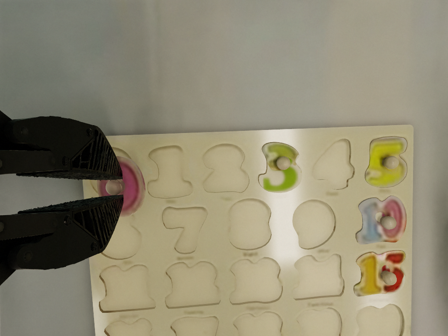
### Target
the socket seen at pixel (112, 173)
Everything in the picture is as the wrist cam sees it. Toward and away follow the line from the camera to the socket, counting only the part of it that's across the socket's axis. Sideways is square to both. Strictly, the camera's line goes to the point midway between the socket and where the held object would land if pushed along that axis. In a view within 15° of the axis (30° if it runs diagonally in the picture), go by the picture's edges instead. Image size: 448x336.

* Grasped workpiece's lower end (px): (121, 186)
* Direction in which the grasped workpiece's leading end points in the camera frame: [0.28, -0.10, 0.95]
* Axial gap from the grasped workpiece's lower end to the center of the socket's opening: 35.6 mm
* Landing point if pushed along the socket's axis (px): (134, 180)

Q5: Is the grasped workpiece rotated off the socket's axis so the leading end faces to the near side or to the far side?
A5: Near side

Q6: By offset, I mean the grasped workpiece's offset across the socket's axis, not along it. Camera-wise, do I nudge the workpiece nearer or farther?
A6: farther

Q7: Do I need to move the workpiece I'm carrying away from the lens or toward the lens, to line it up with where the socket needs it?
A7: I need to move it away from the lens.

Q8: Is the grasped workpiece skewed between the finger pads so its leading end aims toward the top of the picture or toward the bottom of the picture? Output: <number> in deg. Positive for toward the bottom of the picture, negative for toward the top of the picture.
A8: -7
